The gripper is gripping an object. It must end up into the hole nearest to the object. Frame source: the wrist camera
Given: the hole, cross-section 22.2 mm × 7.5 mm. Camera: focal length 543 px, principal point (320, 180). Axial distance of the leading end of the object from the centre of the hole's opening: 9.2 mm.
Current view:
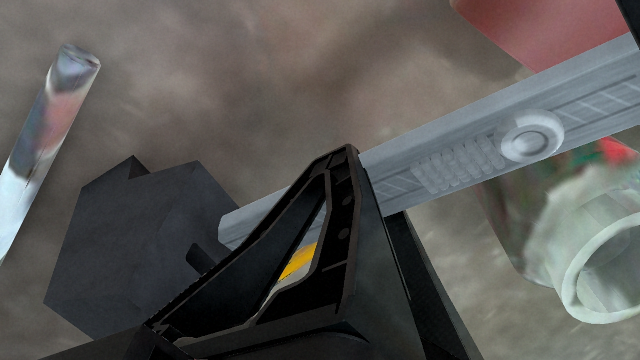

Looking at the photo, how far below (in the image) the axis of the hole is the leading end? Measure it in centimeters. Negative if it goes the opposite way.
-0.75
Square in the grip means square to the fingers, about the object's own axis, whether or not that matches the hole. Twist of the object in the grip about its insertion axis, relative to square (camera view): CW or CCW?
CCW
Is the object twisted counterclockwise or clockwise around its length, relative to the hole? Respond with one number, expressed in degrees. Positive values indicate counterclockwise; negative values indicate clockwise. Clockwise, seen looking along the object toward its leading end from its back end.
5
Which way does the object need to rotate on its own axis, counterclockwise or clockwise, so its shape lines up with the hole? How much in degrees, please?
clockwise, 5 degrees
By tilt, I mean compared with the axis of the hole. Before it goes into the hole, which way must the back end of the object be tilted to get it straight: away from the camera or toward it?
The back end must be tilted 2° away from the camera.
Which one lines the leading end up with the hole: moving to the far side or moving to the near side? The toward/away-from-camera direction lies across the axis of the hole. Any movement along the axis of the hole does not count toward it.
near side
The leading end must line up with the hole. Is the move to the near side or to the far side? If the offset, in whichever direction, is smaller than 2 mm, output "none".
near side
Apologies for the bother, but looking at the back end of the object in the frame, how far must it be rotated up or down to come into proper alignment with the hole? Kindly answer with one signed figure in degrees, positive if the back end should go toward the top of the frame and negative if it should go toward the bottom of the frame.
-9°
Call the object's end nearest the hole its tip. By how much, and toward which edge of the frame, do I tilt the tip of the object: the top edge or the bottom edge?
9° toward the top edge
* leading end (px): (232, 243)
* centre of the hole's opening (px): (209, 270)
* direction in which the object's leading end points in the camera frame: [-0.77, 0.34, 0.53]
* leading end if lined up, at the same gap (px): (230, 267)
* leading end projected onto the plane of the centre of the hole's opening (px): (212, 246)
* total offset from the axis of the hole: 0.80 cm
